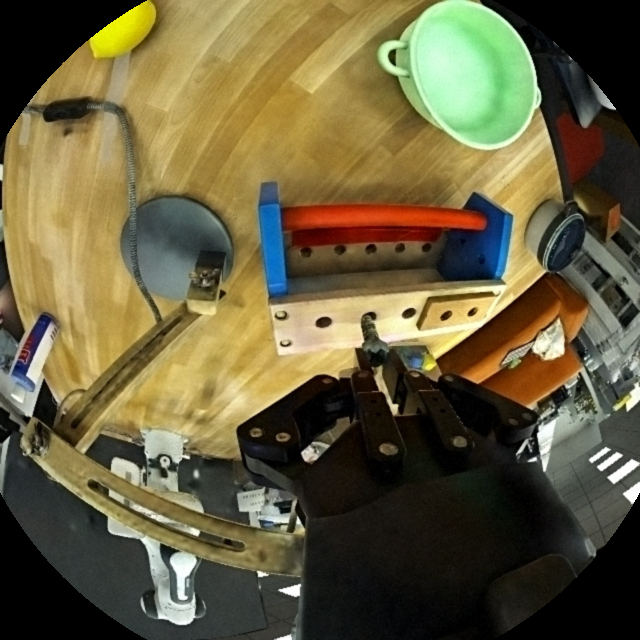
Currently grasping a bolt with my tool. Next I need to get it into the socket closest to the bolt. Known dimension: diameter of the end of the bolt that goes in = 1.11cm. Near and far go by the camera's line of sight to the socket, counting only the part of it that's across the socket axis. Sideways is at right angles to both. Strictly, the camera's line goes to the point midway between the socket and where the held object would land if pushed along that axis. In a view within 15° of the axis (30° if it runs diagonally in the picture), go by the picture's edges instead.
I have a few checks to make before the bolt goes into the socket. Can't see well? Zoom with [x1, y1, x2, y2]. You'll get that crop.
[310, 270, 410, 370]
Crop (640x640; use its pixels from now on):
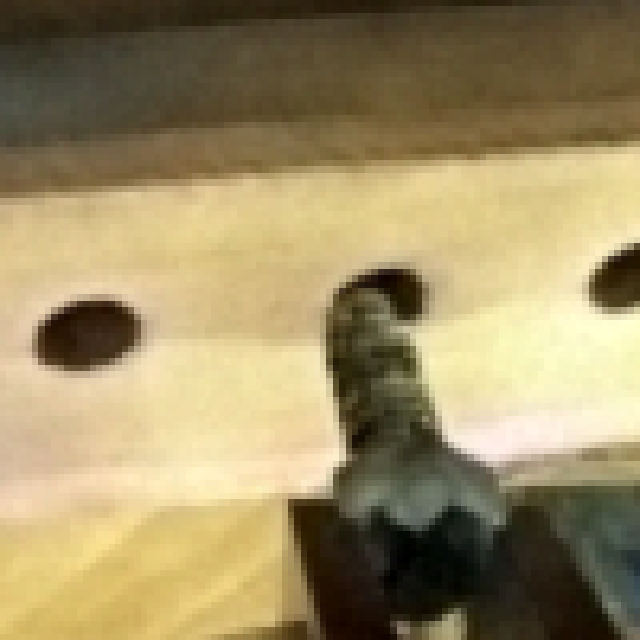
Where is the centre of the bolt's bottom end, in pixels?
(360, 313)
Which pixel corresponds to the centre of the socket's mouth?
(377, 305)
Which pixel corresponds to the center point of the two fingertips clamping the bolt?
(407, 587)
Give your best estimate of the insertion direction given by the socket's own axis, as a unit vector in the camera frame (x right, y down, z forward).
[-0.16, -0.74, 0.65]
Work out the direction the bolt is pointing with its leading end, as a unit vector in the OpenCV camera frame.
[0.03, -0.51, 0.86]
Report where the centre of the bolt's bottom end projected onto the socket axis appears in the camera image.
(394, 347)
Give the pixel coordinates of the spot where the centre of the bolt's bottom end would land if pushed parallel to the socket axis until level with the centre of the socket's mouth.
(343, 270)
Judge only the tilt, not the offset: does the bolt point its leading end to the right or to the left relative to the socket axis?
right
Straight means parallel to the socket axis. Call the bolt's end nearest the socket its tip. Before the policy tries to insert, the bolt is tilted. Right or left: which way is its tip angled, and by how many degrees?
Right, 3 degrees
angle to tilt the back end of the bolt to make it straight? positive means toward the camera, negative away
-21°
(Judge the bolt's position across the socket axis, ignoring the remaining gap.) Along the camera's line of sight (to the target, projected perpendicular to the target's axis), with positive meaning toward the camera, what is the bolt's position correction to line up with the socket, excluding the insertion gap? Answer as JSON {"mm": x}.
{"mm": -9.7}
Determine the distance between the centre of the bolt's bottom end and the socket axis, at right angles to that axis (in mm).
10.0
